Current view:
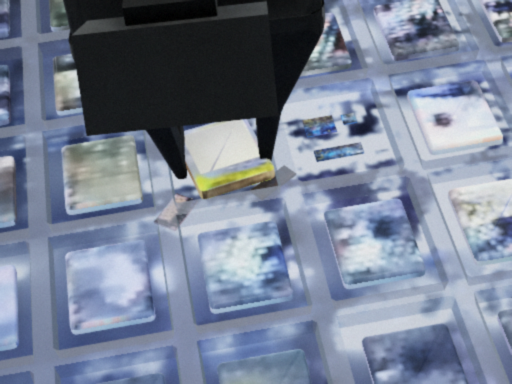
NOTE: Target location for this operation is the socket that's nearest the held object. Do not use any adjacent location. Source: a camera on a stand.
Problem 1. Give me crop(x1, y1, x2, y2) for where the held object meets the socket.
crop(110, 50, 360, 300)
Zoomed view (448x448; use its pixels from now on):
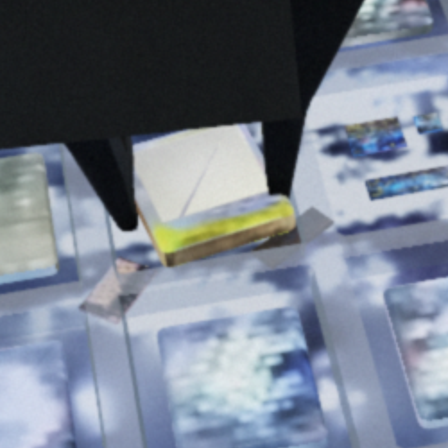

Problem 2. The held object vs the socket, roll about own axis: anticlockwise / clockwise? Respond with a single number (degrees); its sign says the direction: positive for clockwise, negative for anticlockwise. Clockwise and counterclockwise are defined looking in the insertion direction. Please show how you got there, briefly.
Across its bottom, its midline runs from x=139, y=219 to x=269, y=180
Matched to the socket, that would run from x=136, y=211 to x=272, y=187
So it's rolled about 11° anticlockwise
So: -11

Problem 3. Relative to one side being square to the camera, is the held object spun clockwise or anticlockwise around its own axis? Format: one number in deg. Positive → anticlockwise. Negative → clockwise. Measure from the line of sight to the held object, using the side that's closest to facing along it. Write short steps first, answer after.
Across its bottom, its midline runs from x=139, y=219 to x=269, y=180
Square to the camera, that would run from x=136, y=209 to x=272, y=189
So it's rolled about 13° anticlockwise
So: 13

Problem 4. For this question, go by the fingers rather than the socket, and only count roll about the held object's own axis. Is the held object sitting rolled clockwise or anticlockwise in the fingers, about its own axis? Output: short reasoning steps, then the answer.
Across its bottom, its midline runs from x=139, y=219 to x=269, y=180
Square in the fingers, that would run from x=136, y=206 to x=273, y=192
So it's rolled about 17° anticlockwise
So: Anticlockwise

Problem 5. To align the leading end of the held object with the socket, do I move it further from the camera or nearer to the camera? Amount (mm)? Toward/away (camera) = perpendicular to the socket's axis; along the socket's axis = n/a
Further, 8.8 mm

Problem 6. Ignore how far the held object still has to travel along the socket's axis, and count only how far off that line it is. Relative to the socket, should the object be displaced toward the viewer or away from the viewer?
Away from the viewer

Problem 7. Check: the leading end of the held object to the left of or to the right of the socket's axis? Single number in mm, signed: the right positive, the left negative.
1.6

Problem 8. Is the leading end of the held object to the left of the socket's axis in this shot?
No

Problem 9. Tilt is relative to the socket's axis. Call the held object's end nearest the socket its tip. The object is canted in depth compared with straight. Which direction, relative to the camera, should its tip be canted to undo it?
Away from the camera

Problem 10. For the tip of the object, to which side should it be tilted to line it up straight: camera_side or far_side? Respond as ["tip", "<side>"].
["tip", "far_side"]

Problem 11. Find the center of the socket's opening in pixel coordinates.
x=193, y=174

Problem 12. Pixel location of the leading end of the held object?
x=204, y=199

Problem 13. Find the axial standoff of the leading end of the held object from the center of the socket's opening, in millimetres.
1.5 mm

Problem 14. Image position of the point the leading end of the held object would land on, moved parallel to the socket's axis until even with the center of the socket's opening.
x=205, y=205

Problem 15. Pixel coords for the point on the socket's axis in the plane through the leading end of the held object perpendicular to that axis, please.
x=192, y=169
